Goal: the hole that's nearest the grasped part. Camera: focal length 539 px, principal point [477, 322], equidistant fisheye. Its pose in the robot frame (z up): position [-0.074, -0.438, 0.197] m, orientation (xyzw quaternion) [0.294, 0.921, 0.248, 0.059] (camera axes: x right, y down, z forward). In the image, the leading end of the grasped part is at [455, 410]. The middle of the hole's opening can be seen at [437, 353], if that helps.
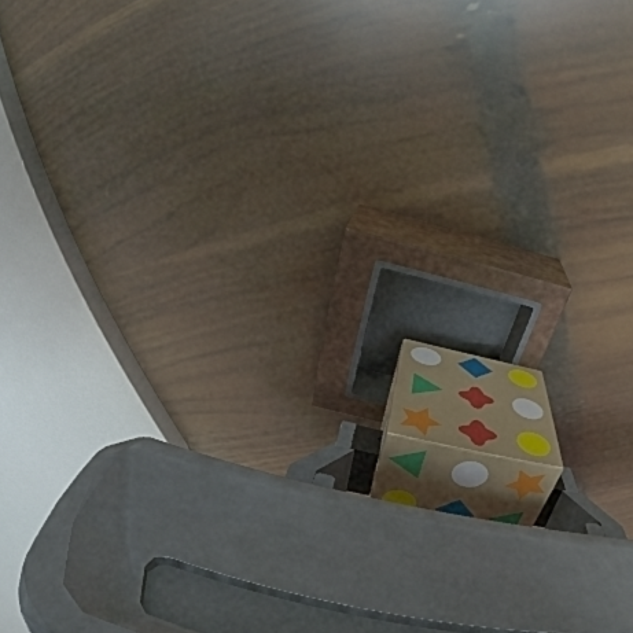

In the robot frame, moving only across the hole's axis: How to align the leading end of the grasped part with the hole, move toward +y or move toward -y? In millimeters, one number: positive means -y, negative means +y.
24.6
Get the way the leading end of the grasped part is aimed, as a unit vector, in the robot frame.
[0.00, 0.02, -1.00]
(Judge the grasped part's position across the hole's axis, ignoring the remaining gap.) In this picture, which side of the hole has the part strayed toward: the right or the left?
It has strayed toward the right.
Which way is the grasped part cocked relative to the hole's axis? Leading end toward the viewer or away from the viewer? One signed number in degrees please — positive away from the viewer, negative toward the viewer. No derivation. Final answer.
1.1
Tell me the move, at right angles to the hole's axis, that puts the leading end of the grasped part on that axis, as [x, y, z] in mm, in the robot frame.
[-9.9, -24.6, 0.0]
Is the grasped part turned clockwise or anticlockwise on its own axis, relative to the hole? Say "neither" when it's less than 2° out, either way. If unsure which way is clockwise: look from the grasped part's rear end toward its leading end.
neither
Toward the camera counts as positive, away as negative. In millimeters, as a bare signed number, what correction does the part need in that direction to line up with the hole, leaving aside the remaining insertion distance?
25.5
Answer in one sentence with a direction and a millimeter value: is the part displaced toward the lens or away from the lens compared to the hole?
It is displaced 25.5 mm away from the lens.
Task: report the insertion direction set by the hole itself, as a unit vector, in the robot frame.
[0.00, 0.00, -1.00]
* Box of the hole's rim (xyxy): [351, 267, 534, 424]
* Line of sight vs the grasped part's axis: 37.6°
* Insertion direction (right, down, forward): [-0.04, -0.49, 0.87]
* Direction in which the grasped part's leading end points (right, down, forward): [-0.03, -0.47, 0.88]
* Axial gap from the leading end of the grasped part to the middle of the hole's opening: 1.8 mm
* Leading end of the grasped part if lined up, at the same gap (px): [437, 355]
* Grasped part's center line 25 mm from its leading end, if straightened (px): [455, 453]
